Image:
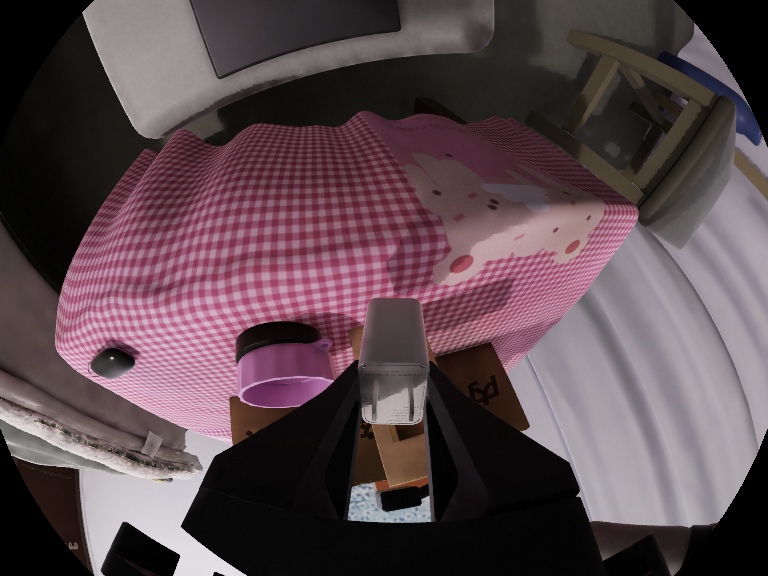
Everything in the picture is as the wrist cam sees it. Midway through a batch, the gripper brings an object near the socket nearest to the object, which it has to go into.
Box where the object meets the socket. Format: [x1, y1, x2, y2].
[320, 250, 520, 450]
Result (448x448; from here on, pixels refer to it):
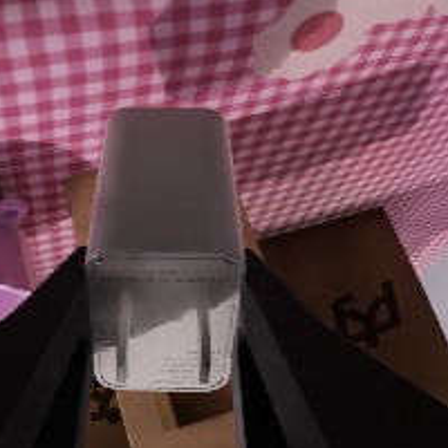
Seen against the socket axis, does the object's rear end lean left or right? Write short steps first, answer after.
Leading end at (163, 309)
30 mm back along its center line: (165, 209)
If it were straight, that would be at (130, 275)
The difference has a component of 30.8 px right
At about 5.31 px/mm, that's 30.8 / 5.31 = 5.8 mm
Its rear end leans asin(5.8 / 30) = 11° that way, so its leading end points left
Answer: Right
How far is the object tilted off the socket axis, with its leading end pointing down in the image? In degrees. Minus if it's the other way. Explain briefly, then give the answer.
Leading end at (163, 309)
30 mm back along its center line: (165, 209)
If it were straight, that would be at (130, 275)
The difference has a component of 70.2 px up in the image
At about 5.09 px/mm, that's 70.2 / 5.09 = 13.8 mm
Its rear end leans asin(13.8 / 30) = 27° that way, so its leading end points down in the image
Answer: +27
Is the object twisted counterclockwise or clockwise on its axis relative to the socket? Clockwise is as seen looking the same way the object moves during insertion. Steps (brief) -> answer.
Across its leading end, its midline runs from (111, 308) to (215, 310)
Matched to the socket, that would run from (112, 318) to (212, 300)
So it's rolled about 15° clockwise
Answer: Clockwise
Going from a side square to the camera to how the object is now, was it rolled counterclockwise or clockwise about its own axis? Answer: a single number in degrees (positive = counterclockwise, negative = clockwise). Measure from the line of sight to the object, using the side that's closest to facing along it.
0
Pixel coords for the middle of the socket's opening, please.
(191, 333)
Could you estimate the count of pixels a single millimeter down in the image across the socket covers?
3.6
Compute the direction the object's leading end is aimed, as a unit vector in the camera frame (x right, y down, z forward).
[0.00, 0.87, 0.50]
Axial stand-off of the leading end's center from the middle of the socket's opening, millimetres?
Hard to tell from nearly end-on: about 18 to 36 mm. A side view would help.
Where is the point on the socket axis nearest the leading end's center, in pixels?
(170, 311)
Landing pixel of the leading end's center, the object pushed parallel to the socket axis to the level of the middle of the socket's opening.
(185, 332)
